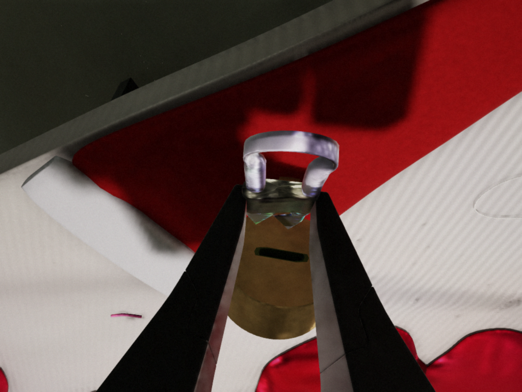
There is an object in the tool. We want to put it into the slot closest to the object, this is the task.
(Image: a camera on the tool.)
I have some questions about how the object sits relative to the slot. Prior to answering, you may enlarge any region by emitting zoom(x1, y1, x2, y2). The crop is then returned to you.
zoom(160, 60, 420, 320)
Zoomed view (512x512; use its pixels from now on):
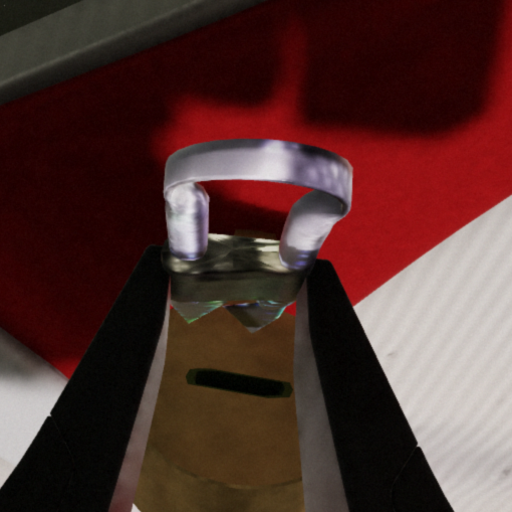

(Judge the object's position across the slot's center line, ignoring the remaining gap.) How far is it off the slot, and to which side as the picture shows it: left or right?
6.8 mm to the left

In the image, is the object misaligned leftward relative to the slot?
Yes

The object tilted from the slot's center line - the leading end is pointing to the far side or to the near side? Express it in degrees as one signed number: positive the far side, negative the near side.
33.7

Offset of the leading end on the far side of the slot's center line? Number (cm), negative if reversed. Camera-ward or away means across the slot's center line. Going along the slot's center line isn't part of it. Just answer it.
-0.27

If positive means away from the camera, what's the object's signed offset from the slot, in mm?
-2.7 mm

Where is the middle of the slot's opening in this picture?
(239, 383)

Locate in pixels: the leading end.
(220, 328)

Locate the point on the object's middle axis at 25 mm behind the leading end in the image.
(225, 307)

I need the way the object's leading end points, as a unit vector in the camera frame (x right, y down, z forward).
[-0.02, 0.23, 0.97]

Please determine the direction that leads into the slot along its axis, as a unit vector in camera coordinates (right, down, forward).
[-0.12, 0.72, 0.68]

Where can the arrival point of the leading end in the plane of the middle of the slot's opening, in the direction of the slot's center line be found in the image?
(209, 385)
